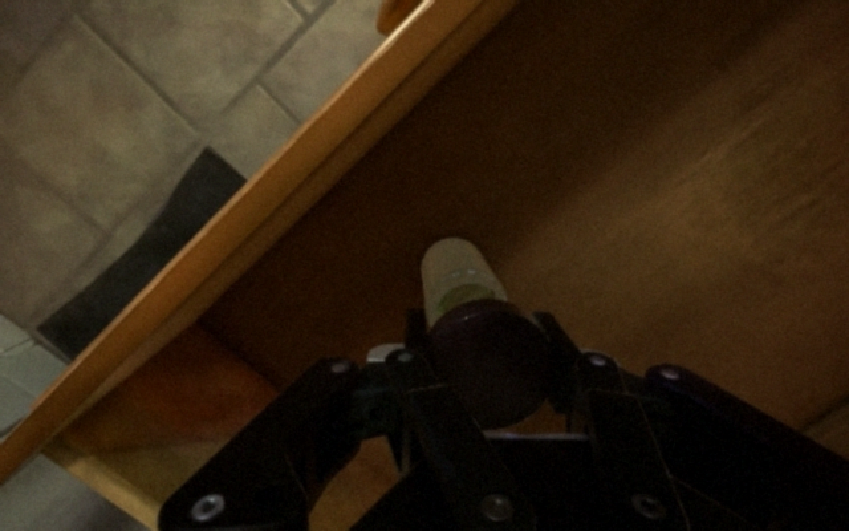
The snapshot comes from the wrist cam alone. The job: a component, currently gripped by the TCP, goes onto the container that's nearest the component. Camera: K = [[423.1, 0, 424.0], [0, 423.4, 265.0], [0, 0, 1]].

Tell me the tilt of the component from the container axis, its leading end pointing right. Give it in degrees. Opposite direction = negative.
0
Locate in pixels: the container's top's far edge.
(482, 352)
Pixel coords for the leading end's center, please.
(484, 356)
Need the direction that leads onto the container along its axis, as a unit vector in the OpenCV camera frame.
[-0.03, -0.27, 0.96]
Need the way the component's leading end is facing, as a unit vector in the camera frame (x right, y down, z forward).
[-0.03, -0.26, 0.96]
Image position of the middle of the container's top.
(470, 318)
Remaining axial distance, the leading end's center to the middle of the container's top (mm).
51.3 mm
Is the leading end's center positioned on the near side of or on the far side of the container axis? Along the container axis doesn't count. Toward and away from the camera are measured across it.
near side
